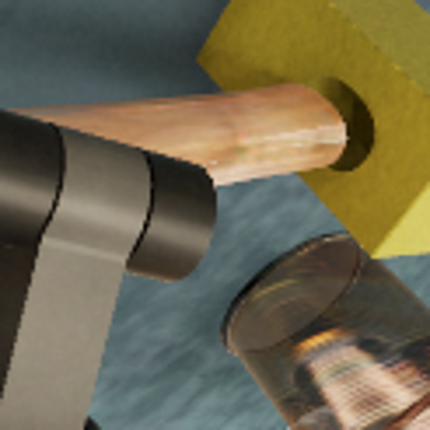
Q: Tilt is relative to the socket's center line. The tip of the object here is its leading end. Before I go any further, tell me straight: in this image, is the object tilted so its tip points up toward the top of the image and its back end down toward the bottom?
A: Yes
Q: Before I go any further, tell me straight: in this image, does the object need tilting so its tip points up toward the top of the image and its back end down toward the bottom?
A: No
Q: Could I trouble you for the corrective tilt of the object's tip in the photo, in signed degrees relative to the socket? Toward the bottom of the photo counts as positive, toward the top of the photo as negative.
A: +4°
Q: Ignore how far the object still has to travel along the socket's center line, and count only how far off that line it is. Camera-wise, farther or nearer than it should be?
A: Farther
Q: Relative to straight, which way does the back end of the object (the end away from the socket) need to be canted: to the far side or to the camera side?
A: Far side
